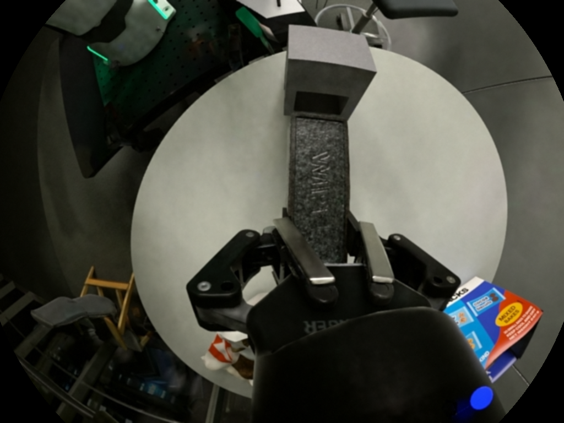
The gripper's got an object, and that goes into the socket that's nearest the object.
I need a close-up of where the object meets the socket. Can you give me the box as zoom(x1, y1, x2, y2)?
zoom(190, 20, 460, 290)
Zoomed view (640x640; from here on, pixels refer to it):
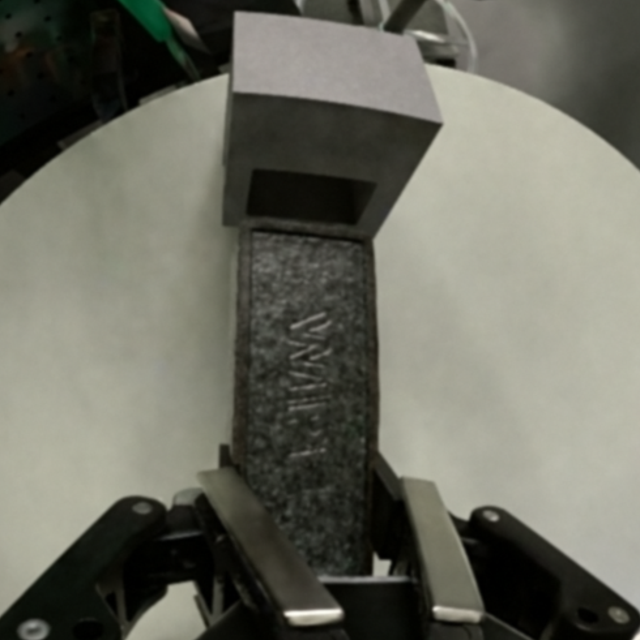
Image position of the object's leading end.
[299, 241]
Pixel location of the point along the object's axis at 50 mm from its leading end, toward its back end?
[299, 368]
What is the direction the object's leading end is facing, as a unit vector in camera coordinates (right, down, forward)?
[0.03, -1.00, 0.04]
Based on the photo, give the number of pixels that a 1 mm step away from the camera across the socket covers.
1.4
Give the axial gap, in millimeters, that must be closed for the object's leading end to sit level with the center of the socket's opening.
27.3 mm
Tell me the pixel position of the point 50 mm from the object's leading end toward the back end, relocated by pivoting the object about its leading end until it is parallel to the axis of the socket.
[302, 365]
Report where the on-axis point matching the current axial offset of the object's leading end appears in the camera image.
[312, 252]
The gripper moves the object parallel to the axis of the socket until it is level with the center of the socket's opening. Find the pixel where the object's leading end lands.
[296, 186]
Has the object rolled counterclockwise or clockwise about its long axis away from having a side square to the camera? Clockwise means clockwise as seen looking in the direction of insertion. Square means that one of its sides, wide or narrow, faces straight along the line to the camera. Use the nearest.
clockwise
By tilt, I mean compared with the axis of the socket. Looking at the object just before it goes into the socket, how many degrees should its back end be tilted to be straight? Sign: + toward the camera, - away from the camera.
+5°
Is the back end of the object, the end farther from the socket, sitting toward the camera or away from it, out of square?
Away from it
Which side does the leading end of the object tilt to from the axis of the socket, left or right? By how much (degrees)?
right, 1°
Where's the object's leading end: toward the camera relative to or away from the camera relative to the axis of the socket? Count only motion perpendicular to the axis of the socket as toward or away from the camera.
toward
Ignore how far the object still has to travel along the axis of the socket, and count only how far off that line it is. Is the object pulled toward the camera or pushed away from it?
pulled
